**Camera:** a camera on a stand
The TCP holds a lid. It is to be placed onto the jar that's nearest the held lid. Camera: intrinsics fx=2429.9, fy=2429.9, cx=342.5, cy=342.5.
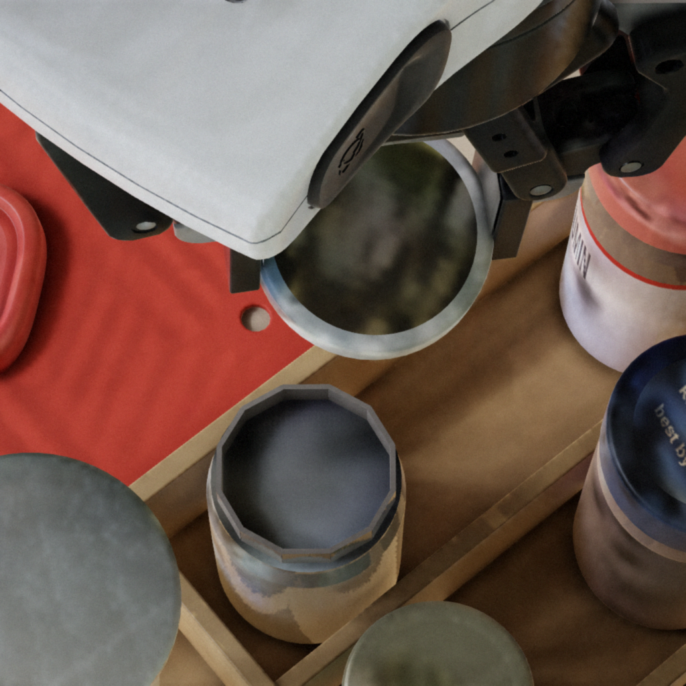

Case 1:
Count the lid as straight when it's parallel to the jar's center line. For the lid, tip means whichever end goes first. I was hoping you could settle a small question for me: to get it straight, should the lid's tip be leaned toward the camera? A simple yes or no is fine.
Yes
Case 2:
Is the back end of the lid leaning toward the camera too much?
Yes
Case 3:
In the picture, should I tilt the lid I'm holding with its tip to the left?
No
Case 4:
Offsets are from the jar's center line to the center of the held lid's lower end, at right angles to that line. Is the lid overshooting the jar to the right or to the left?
right
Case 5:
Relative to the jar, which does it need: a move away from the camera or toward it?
toward
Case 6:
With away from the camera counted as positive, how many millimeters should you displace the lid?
-18 mm
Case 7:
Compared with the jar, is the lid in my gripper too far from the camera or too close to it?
It's too far from the camera.
